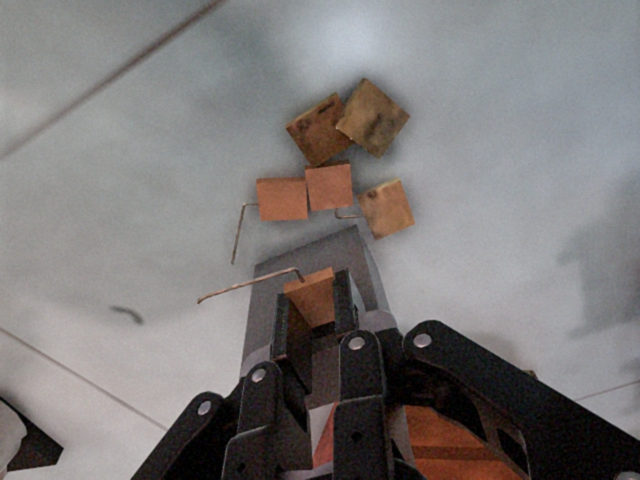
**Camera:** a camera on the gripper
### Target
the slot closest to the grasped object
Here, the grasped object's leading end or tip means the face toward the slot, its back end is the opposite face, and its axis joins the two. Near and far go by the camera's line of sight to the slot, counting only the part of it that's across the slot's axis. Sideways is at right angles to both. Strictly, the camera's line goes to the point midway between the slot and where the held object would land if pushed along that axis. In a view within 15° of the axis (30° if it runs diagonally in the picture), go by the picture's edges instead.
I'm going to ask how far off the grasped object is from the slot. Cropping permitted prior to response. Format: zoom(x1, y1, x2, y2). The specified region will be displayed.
zoom(270, 220, 410, 360)
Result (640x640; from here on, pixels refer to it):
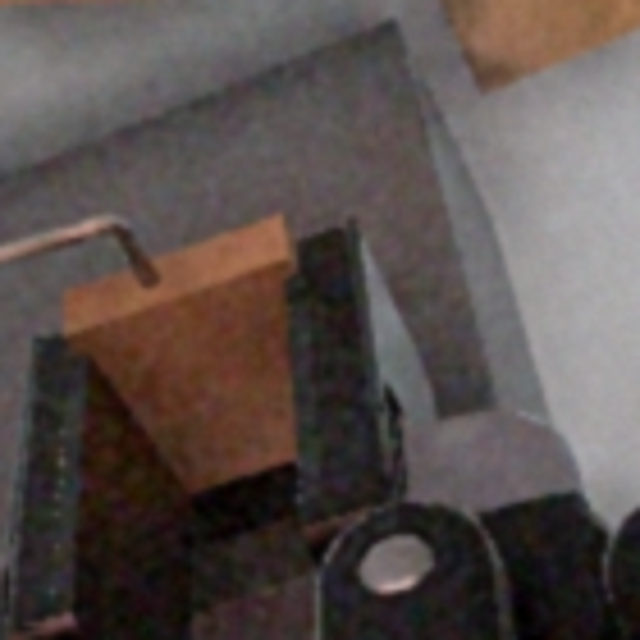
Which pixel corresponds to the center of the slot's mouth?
(296, 476)
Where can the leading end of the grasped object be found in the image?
(277, 441)
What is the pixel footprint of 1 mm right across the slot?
10.5
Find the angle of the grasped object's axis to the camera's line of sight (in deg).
43°
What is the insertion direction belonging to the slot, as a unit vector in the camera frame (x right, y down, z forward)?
[0.41, 0.73, 0.54]
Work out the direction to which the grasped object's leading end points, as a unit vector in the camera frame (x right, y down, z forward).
[0.38, 0.71, 0.59]
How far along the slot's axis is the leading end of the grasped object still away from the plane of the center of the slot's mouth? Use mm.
3.4 mm
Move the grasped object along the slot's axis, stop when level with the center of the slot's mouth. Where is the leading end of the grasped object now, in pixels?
(292, 463)
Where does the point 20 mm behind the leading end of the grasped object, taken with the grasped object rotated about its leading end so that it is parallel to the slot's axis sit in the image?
(188, 302)
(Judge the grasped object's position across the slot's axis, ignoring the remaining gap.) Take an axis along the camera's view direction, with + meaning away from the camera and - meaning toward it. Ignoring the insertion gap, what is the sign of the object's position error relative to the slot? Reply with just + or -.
+
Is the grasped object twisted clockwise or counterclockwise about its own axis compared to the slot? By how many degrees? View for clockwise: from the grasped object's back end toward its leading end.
clockwise, 1°
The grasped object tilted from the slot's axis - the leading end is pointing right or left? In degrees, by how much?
0°
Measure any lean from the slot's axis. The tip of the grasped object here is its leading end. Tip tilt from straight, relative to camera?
3° away from the camera.
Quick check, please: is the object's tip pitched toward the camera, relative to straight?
No
